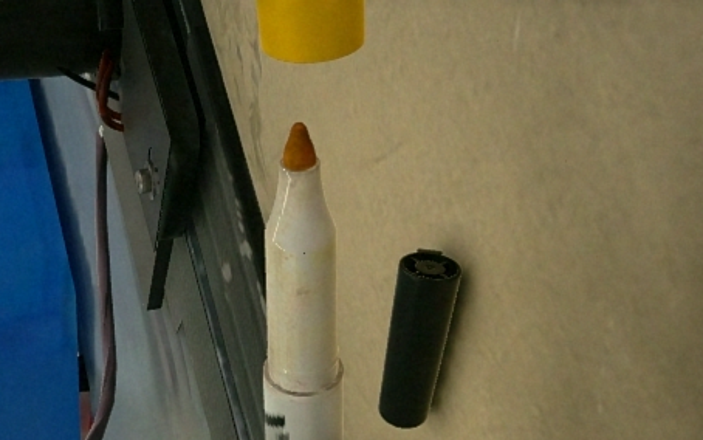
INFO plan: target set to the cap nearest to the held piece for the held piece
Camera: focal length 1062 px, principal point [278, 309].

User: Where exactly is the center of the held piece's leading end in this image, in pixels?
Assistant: [299, 123]
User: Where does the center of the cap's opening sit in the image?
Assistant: [313, 42]
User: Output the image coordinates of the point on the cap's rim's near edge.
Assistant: [314, 60]
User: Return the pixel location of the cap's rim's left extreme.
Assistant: [267, 46]
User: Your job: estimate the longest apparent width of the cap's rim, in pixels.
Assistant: 90 px
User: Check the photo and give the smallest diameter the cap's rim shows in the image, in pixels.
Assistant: 35 px
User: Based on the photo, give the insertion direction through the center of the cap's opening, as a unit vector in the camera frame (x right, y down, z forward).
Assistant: [-0.08, -0.81, -0.59]
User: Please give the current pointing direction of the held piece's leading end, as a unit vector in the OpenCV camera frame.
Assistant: [-0.03, -0.78, -0.63]
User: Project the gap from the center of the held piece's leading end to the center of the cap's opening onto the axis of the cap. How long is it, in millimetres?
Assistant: 6.0 mm
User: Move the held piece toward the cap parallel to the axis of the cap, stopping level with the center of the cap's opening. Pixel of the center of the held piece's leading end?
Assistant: [294, 68]
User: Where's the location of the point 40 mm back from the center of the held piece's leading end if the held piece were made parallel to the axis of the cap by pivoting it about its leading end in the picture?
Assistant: [322, 416]
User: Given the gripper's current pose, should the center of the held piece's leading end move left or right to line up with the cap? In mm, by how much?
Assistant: Right, 2.0 mm
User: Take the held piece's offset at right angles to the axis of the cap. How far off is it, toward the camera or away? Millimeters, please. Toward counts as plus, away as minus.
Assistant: +6.2 mm
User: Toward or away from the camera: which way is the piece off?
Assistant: Toward the camera
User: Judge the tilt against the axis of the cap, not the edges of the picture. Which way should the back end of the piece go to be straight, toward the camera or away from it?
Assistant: Toward the camera, by 3°.
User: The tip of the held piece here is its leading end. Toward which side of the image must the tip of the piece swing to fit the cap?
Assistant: Left
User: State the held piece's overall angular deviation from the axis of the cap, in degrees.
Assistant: 4 degrees
